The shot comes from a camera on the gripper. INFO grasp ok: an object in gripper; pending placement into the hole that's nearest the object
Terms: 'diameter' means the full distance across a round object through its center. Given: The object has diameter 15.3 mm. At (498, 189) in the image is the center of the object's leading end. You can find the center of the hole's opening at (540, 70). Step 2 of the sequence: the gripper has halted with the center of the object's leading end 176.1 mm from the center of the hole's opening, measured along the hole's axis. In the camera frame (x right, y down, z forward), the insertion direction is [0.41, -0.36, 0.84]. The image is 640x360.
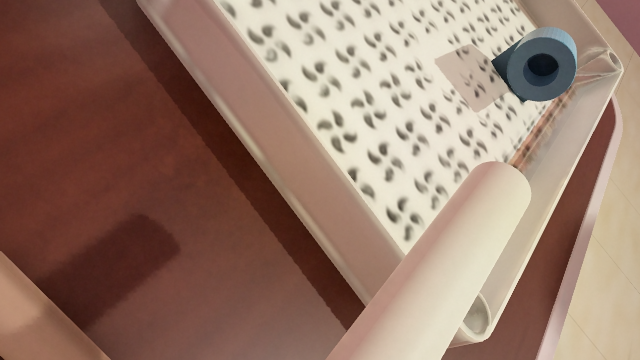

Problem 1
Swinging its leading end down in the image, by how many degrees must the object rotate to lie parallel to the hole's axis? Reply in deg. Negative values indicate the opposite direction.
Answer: 11
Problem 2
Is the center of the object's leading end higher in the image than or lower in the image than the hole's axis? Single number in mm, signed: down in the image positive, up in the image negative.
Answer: -3.0
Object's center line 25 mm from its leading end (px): (458, 248)
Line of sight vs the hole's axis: 10°
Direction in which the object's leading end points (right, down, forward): [0.56, -0.49, 0.67]
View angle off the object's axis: 36°
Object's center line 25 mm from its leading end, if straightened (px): (482, 235)
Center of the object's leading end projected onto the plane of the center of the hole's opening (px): (540, 64)
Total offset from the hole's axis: 3.1 mm
